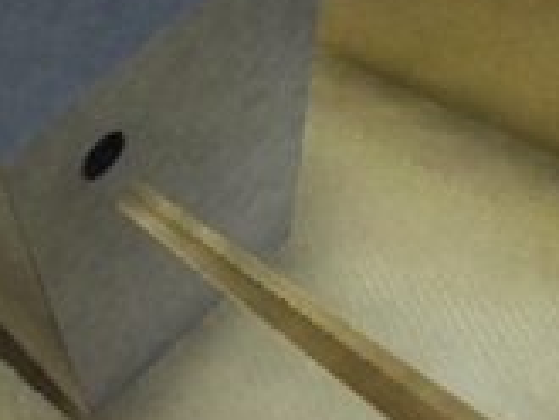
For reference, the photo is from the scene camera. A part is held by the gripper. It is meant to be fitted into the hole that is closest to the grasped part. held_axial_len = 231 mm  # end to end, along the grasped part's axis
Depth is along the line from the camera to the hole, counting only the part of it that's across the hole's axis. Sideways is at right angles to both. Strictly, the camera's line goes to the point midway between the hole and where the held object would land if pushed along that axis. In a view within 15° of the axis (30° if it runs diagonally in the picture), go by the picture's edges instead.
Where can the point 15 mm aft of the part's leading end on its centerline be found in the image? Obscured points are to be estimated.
(282, 306)
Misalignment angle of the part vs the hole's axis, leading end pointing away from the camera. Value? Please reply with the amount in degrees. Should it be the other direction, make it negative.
-2
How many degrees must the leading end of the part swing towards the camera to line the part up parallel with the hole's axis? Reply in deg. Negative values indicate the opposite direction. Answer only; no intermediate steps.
-2
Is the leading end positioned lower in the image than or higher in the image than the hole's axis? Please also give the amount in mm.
lower, 1.3 mm
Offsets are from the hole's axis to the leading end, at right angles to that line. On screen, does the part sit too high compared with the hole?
No
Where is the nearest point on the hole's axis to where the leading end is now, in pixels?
(139, 184)
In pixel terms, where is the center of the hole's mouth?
(103, 155)
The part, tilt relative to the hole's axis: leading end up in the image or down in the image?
down
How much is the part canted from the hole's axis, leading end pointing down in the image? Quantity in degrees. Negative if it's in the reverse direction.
3
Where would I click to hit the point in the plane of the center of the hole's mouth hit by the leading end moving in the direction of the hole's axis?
(91, 163)
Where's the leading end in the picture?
(126, 193)
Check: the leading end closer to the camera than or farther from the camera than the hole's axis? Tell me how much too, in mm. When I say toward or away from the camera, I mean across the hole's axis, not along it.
closer, 0.9 mm
